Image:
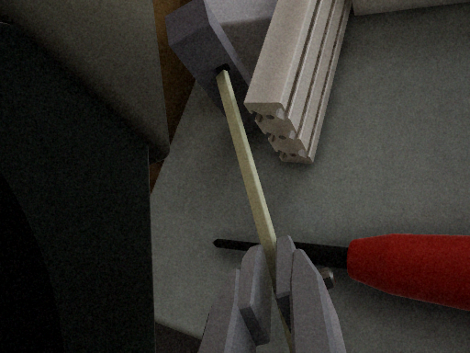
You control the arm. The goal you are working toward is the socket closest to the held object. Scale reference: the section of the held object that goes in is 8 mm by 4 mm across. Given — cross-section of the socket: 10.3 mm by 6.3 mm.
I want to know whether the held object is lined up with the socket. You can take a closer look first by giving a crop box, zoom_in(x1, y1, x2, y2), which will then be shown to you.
zoom_in(160, 50, 260, 150)
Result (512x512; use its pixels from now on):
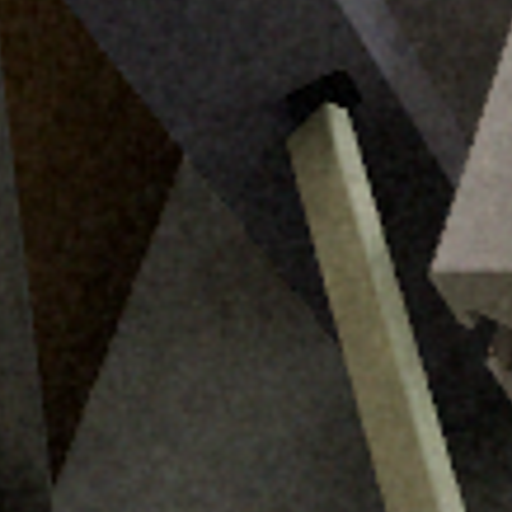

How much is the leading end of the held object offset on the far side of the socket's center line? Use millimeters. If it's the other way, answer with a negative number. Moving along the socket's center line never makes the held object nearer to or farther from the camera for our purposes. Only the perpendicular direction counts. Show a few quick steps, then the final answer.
Leading end at (315, 124), socket at (316, 104)
Gap along the axis ≈ 2.3 mm
Pushed straight in, it lands at (312, 111)
Its miss has a component of 5.9 px away from the camera
Scale that way ≈ 6.56 px/mm
Offset = 5.9 / 6.56 = 0.9 mm
So: 0.9

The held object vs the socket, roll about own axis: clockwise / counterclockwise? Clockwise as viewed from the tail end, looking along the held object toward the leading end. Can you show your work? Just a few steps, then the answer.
Across its leading end, its midline runs from (294, 145) to (337, 102)
Matched to the socket, that would run from (286, 139) to (345, 109)
So it's rolled about 24° counterclockwise
So: Counterclockwise
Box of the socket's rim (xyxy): [265, 66, 366, 140]
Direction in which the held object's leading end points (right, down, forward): [-0.23, -0.87, 0.44]
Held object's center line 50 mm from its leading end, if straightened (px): (397, 448)
